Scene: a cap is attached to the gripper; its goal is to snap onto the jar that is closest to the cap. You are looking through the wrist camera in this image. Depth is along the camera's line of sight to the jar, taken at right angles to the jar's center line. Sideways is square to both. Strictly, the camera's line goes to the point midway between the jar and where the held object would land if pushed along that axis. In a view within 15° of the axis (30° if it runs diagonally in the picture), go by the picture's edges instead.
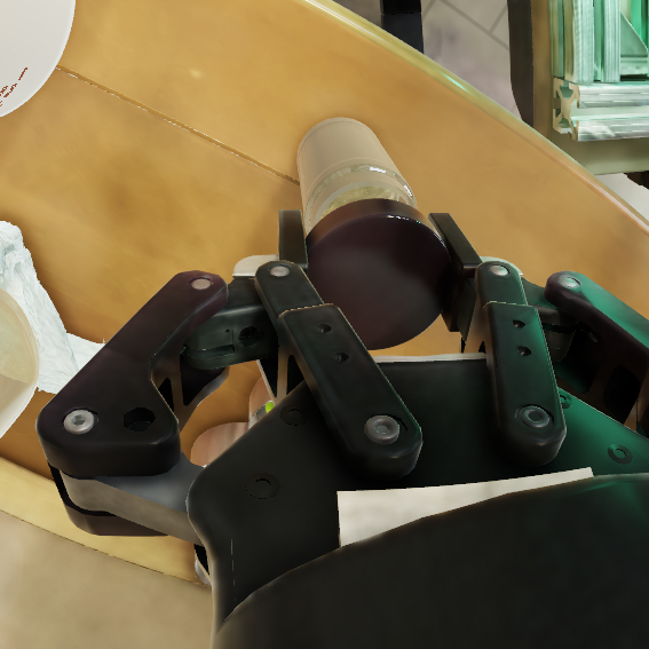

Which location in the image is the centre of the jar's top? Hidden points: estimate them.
(367, 233)
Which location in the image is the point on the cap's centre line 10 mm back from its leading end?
(376, 284)
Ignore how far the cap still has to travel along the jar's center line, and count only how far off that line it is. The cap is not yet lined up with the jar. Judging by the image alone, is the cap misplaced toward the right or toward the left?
Toward the left
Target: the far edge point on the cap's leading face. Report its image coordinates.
(390, 324)
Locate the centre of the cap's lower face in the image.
(371, 267)
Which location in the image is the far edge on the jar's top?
(382, 279)
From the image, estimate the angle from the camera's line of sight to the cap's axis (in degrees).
31°
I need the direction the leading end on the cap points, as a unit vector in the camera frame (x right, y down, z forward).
[0.04, -0.42, 0.91]
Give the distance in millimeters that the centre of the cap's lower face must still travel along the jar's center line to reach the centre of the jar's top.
27.1 mm
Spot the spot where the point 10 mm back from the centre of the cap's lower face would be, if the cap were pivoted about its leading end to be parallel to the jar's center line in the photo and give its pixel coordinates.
(376, 284)
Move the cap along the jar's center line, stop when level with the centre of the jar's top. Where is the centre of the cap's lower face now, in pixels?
(358, 228)
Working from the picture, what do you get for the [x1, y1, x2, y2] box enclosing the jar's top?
[312, 181, 421, 281]
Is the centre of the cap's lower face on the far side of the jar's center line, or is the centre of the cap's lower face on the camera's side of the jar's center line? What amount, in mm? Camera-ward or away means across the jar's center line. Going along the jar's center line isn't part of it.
camera's side, 2.8 mm
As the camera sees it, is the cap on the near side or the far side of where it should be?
the near side
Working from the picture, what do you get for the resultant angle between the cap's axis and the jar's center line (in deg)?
0°
